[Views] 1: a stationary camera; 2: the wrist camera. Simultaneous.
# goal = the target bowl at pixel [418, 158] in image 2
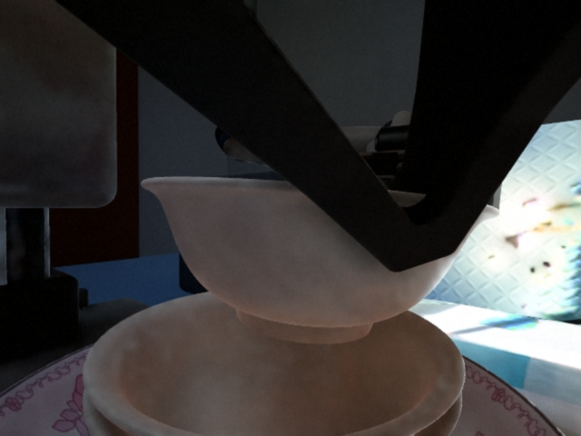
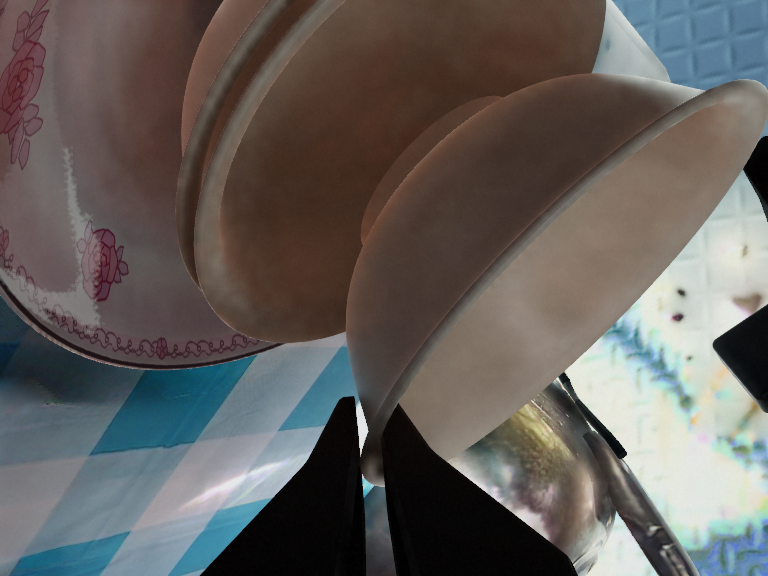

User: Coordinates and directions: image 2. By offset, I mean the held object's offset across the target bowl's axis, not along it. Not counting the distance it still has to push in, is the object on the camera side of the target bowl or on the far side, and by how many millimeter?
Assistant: On the far side, 10.7 mm.

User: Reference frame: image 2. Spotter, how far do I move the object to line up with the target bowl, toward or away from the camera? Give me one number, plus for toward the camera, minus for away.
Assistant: +10.7 mm

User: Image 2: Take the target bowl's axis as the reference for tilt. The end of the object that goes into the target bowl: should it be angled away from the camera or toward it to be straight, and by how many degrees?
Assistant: Away from the camera, 4°

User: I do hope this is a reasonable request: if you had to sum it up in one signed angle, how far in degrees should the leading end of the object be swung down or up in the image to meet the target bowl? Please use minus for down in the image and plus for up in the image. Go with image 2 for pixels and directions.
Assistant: -2°

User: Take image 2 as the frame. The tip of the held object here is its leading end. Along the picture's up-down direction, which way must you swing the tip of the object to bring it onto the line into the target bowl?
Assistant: Downward

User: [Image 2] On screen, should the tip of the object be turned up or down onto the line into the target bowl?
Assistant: down
